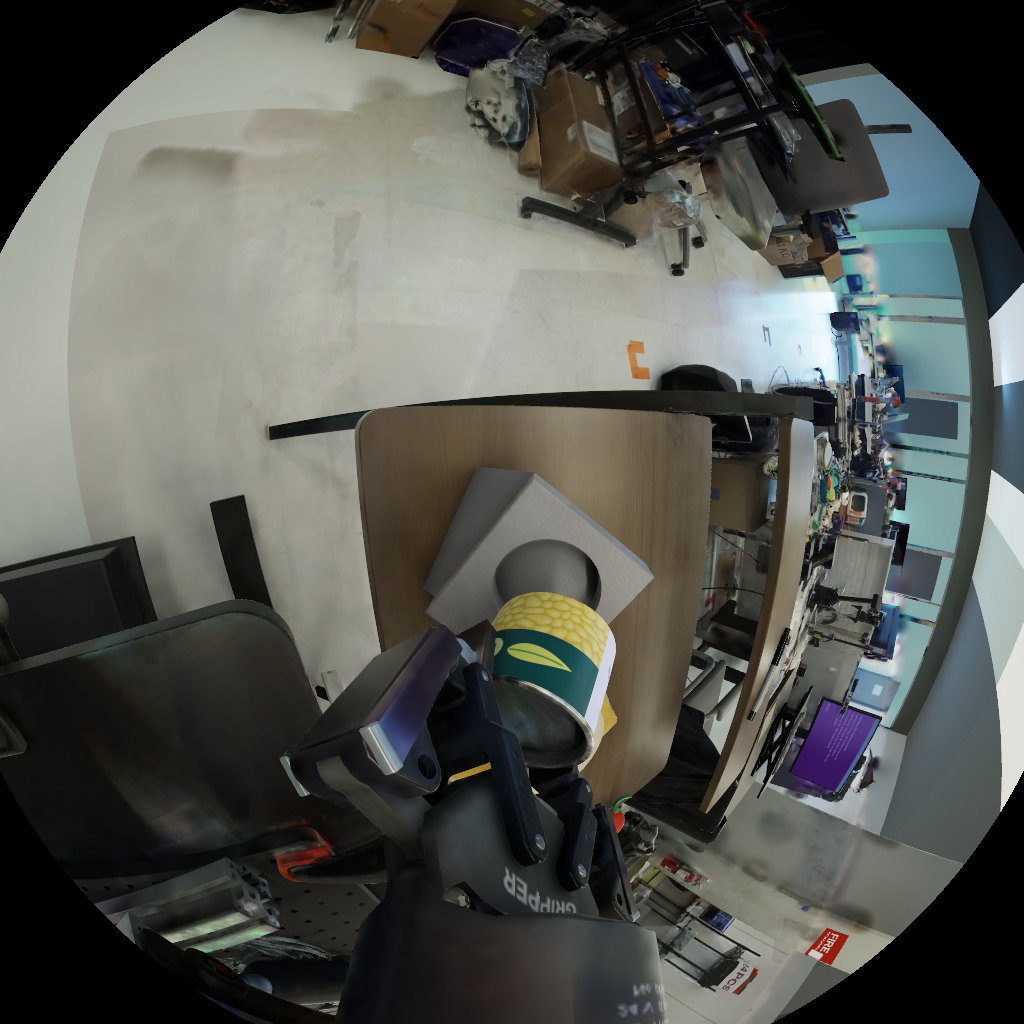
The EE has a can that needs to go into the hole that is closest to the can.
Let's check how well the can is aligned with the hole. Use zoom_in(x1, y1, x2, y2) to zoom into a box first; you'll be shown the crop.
zoom_in(420, 480, 710, 770)
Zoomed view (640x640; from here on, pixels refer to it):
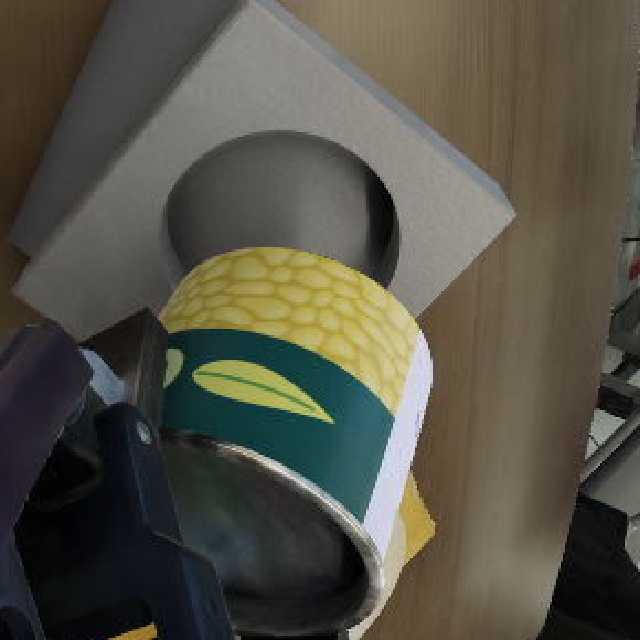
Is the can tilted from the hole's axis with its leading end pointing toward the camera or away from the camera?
toward
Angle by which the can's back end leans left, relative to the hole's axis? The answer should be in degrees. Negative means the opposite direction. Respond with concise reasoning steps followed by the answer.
Leading end at (296, 356)
50 mm back along its center line: (219, 526)
If it were straight, that would be at (295, 503)
The difference has a component of 76.7 px left
At about 5.44 px/mm, that's 76.7 / 5.44 = 14.1 mm
Its back end leans asin(14.1 / 50) = 16° that way, so its leading end points right
Answer: +16
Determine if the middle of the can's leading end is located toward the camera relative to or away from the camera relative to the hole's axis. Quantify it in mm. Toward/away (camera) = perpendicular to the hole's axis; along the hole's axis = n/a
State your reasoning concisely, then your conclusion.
Leading end at (296, 356), hole at (279, 245)
Gap along the axis ≈ 37.2 mm
Pushed straight in, it lands at (295, 280)
Its miss has a component of 34.8 px away from the camera
Scale that way ≈ 3.35 px/mm
Offset = 34.8 / 3.35 = 10.4 mm
Answer: away, 10.4 mm
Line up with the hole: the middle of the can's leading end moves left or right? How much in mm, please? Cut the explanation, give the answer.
left, 4.4 mm
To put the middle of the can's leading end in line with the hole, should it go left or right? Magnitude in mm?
left, 4.4 mm
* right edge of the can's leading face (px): (431, 382)
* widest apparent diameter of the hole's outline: 242 px
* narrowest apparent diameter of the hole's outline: 216 px
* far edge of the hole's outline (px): (278, 347)
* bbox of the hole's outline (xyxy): [159, 130, 400, 347]
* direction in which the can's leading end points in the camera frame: [0.36, -0.42, 0.83]
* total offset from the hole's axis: 11.3 mm
